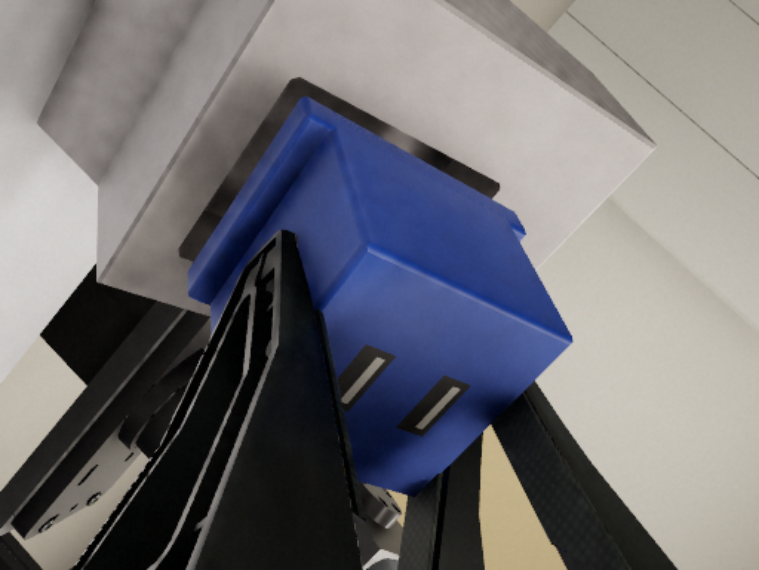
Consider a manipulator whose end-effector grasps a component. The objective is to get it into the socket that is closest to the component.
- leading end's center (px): [354, 241]
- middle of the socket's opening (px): [343, 219]
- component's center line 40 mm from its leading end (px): [391, 376]
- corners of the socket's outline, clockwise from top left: [294, 73], [503, 185], [379, 325], [174, 255]
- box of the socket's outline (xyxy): [174, 73, 503, 325]
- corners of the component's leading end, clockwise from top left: [302, 91], [517, 211], [393, 354], [184, 272]
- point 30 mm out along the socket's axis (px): [376, 316]
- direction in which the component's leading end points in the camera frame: [-0.18, -0.62, 0.76]
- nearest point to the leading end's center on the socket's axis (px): [352, 244]
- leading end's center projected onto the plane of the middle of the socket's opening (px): [345, 216]
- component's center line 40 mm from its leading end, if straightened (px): [404, 387]

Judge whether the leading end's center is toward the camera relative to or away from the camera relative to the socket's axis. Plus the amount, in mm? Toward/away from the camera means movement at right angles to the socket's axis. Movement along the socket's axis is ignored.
toward, 0.6 mm

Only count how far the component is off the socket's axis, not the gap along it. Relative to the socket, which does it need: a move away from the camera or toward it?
away

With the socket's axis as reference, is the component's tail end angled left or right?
left

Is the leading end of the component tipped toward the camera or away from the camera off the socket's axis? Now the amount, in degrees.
away, 6°

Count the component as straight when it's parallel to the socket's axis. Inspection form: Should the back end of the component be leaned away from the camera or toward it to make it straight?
The back end should be leaned 6° away from the camera.
